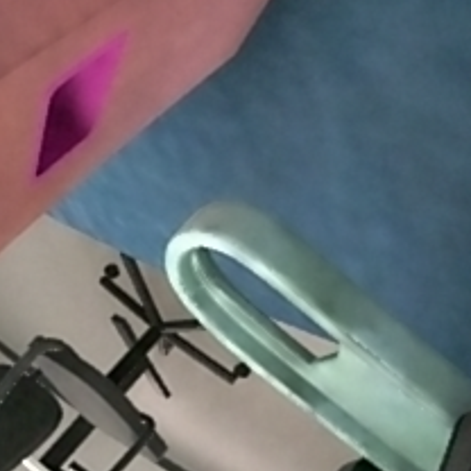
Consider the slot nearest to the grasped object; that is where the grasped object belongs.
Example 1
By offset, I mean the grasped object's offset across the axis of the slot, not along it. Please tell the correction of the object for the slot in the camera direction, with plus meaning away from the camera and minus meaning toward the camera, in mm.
-6 mm
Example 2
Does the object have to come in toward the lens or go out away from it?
in
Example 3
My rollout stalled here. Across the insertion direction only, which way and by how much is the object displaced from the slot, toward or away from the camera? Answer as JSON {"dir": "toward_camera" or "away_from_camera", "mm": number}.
{"dir": "away_from_camera", "mm": 6}
